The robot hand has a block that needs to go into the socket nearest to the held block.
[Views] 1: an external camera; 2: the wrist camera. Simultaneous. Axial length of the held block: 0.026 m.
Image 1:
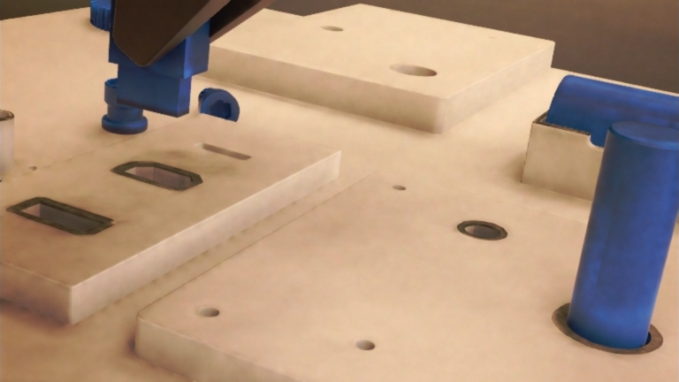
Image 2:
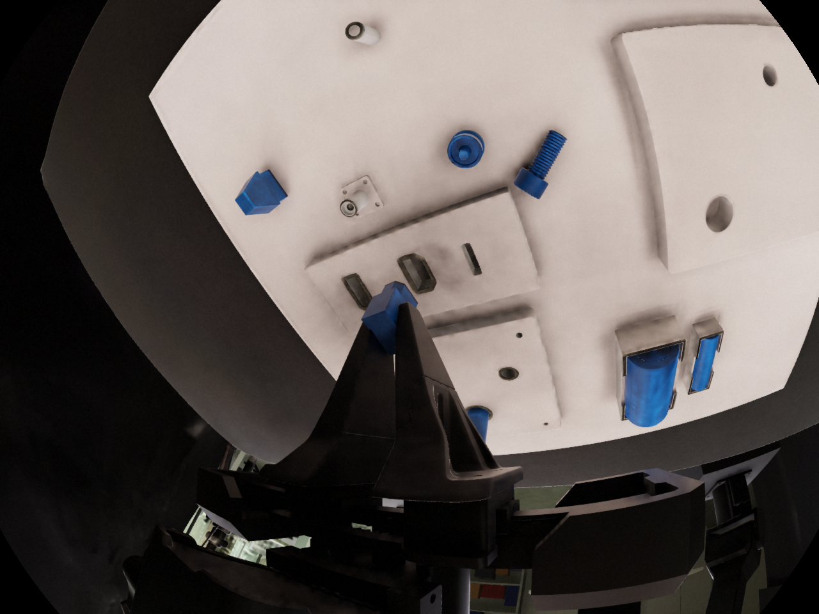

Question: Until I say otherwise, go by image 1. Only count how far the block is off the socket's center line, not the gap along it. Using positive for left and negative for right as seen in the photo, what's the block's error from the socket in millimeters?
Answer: +2 mm
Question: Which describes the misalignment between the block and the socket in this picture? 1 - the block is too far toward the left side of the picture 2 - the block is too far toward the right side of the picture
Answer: 1
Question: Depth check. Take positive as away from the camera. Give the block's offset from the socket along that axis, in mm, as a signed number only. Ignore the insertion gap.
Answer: -2
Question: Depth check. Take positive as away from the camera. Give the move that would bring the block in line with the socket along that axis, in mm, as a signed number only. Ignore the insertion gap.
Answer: +2
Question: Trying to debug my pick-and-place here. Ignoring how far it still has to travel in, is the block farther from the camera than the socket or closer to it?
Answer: Closer
